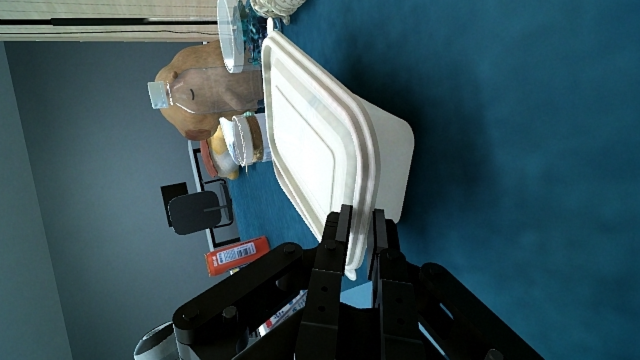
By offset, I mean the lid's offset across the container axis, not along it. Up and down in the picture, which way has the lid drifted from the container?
Up
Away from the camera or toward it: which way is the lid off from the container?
toward
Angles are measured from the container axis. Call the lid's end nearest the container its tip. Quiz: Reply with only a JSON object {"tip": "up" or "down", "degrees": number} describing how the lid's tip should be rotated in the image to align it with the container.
{"tip": "down", "degrees": 3}
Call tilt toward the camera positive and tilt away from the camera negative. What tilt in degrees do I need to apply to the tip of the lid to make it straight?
-2°
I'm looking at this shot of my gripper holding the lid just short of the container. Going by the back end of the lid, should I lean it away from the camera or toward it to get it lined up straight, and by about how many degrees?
Toward the camera, 2°
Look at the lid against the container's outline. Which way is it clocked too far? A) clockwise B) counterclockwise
A
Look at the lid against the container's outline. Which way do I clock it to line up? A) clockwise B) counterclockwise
B
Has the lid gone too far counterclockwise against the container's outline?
No
